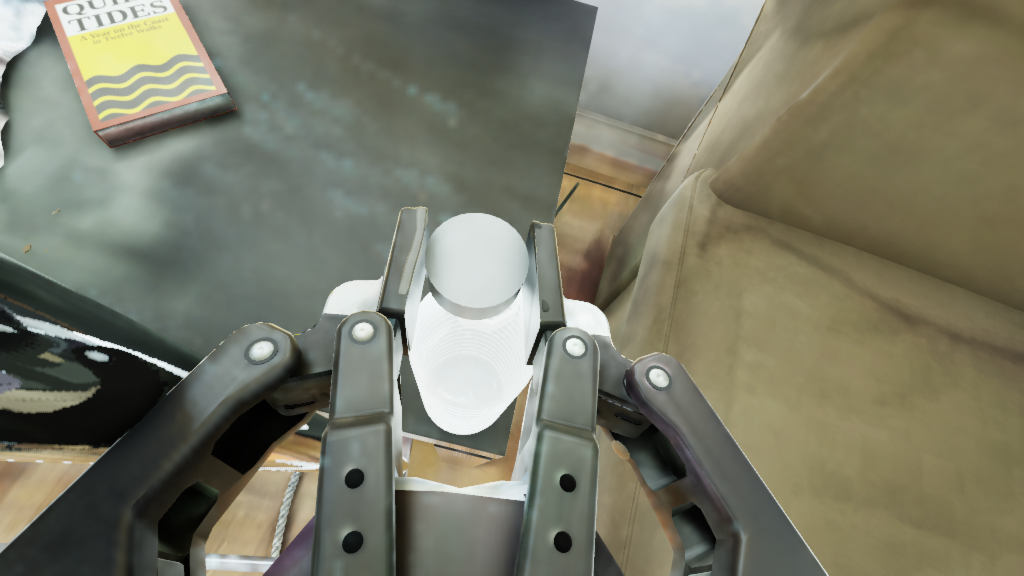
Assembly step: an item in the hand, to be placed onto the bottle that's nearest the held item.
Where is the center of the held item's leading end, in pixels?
[475, 274]
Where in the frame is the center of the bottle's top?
[486, 289]
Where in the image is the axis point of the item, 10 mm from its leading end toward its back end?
[477, 261]
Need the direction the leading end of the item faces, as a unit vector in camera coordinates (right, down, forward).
[-0.14, 0.35, 0.93]
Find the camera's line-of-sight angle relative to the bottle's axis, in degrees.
24
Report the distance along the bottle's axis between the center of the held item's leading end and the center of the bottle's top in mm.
9.4 mm
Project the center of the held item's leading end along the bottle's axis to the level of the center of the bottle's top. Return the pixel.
[473, 286]
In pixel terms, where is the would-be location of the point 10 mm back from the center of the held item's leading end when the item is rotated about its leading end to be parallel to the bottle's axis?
[477, 259]
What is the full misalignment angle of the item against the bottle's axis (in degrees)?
3
